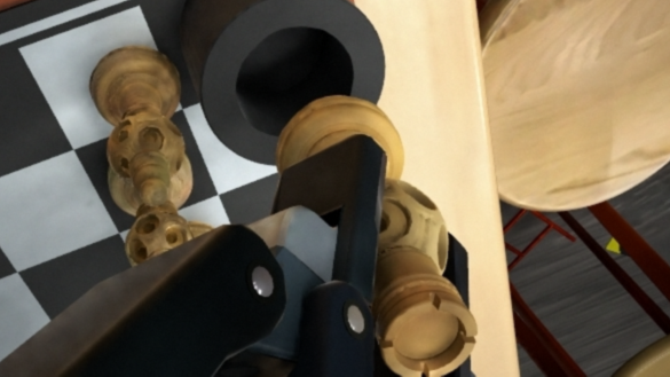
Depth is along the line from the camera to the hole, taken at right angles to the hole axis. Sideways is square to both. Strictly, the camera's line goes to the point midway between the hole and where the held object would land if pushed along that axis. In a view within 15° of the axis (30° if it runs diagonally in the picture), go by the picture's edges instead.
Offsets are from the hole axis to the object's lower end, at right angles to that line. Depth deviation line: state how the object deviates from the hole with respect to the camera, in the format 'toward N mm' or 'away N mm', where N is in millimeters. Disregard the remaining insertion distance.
away 2.7 mm

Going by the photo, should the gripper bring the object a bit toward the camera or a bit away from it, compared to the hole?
A bit toward the camera, 2.7 mm.

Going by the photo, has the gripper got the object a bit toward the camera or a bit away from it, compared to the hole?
A bit away from the camera, 2.7 mm.

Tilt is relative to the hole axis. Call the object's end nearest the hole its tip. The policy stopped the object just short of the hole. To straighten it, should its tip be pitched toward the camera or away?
Its tip should be pitched toward the camera.

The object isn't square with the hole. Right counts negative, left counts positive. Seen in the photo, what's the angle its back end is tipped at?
2°

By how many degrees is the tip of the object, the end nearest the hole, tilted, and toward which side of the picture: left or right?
2° to the right
